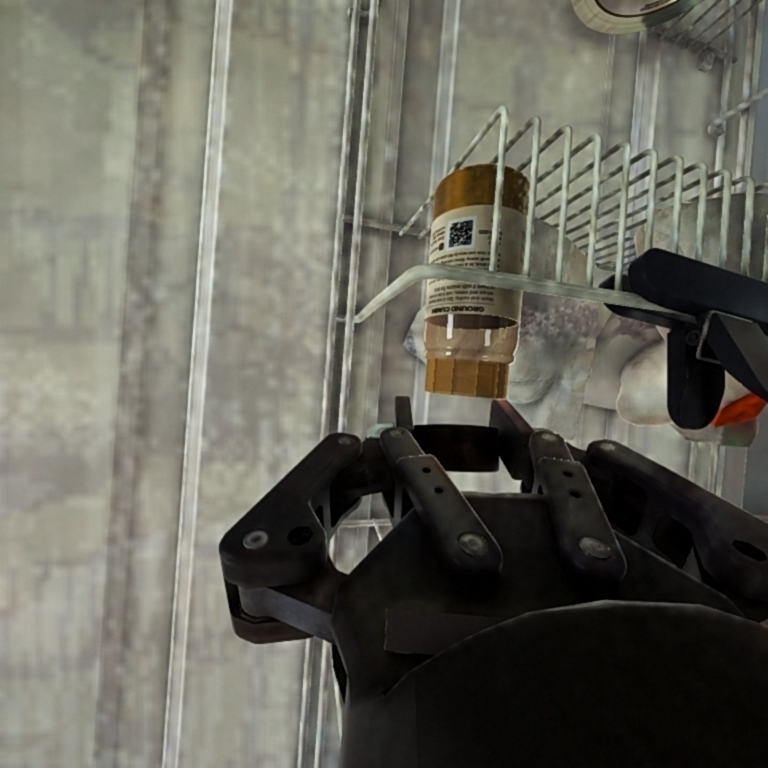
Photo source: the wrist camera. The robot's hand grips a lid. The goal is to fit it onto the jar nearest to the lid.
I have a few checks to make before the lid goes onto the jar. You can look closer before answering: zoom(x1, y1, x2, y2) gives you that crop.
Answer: zoom(360, 340, 550, 530)
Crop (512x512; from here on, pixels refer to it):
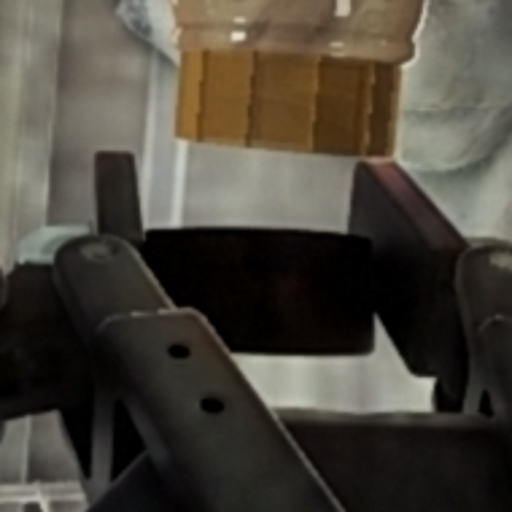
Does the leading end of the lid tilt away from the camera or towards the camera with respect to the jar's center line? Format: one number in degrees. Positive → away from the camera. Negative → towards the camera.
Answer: 13
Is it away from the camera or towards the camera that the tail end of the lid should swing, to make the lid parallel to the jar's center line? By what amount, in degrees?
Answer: away, 13°
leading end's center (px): x=244, y=239
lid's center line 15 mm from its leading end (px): x=244, y=323
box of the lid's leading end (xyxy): [123, 226, 371, 248]
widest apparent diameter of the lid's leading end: 248 px
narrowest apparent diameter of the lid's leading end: 22 px
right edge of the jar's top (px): x=394, y=156
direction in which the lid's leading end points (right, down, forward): [0.04, -0.98, 0.21]
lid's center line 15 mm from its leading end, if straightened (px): x=237, y=320
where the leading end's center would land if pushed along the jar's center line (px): x=252, y=144
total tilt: 14°
